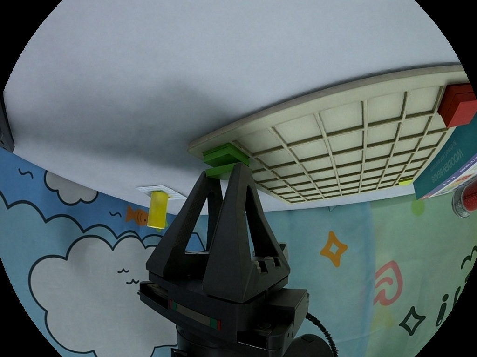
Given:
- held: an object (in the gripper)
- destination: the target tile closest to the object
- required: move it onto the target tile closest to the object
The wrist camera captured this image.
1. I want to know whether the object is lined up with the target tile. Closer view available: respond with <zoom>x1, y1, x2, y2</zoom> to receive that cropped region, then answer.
<zoom>180, 120, 280, 220</zoom>
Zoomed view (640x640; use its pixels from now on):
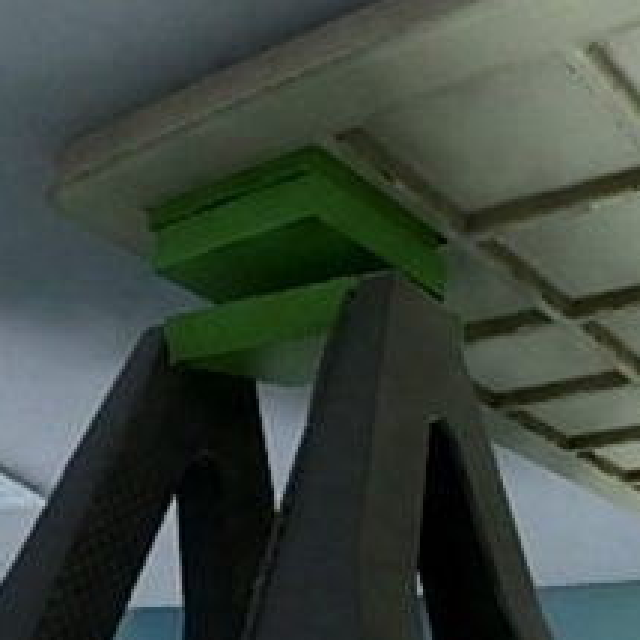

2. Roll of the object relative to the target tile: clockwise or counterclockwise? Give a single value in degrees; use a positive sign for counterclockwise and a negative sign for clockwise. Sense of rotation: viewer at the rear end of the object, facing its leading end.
-7

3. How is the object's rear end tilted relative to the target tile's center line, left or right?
right

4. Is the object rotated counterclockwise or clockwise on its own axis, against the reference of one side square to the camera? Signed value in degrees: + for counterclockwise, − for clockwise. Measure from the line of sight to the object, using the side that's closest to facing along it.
32

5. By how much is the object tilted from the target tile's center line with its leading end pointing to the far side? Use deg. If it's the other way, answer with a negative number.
-10

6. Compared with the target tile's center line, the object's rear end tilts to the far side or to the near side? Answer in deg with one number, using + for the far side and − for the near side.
10

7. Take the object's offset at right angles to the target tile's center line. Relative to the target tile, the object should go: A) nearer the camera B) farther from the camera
B

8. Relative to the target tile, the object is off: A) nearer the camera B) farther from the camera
A

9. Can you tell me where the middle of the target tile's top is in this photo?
[298, 286]

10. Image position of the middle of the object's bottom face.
[317, 315]

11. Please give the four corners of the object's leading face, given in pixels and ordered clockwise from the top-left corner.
[161, 317], [356, 273], [463, 314], [287, 347]

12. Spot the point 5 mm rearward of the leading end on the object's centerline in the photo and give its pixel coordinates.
[319, 358]

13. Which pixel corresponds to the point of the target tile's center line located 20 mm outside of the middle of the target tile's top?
[286, 450]

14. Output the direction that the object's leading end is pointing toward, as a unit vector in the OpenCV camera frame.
[-0.07, -0.98, 0.17]

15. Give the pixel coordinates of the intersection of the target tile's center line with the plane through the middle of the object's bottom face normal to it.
[295, 319]

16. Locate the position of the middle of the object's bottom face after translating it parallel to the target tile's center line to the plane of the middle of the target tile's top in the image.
[319, 281]

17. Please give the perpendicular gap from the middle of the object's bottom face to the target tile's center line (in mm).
3
